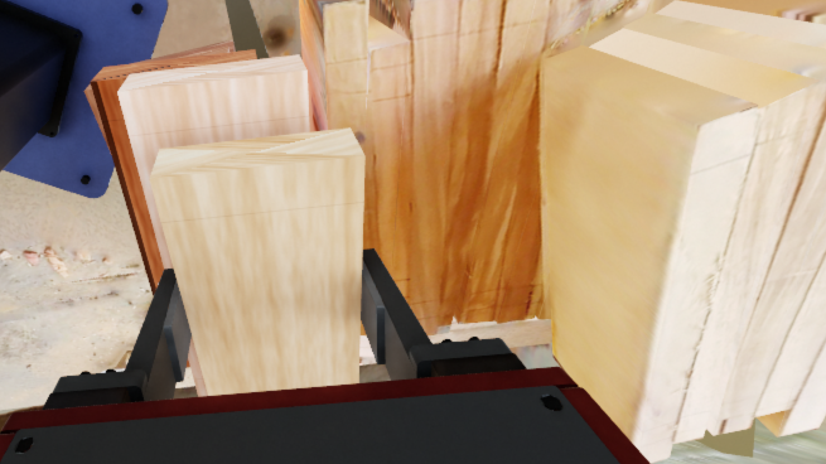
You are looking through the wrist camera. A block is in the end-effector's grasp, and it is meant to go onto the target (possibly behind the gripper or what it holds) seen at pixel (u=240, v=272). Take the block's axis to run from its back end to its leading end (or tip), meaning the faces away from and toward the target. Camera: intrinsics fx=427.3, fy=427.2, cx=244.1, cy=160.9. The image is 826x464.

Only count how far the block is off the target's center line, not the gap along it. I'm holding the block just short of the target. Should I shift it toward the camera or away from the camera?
I should shift it toward the camera.

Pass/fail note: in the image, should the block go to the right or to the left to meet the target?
To the left
